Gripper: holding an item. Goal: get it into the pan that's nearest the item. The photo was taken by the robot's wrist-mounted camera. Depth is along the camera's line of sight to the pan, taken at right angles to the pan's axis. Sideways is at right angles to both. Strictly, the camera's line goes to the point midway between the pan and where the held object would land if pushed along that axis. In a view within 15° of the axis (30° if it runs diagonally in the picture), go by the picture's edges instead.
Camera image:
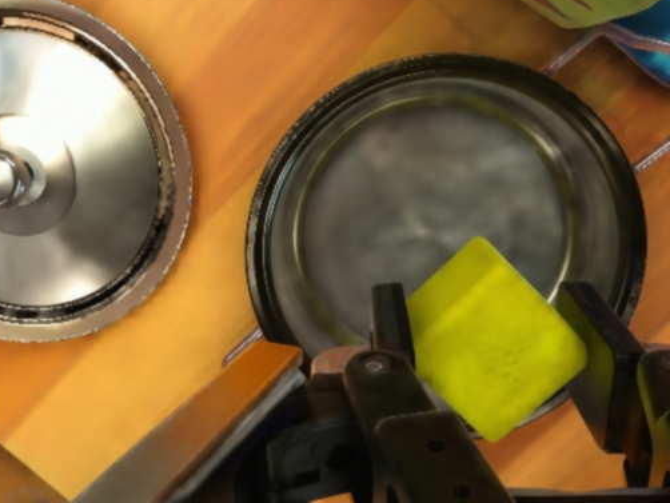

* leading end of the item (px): x=474, y=313
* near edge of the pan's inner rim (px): x=348, y=88
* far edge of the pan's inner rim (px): x=530, y=415
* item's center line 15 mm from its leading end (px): x=485, y=334
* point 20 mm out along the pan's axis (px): x=455, y=280
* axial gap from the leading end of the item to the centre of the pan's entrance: 6.4 mm
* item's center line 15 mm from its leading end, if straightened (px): x=485, y=333
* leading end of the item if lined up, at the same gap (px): x=447, y=265
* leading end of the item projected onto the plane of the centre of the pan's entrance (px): x=469, y=305
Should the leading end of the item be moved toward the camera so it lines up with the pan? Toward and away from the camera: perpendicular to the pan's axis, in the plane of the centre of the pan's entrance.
yes
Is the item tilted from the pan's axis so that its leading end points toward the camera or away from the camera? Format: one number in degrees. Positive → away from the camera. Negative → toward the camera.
-1
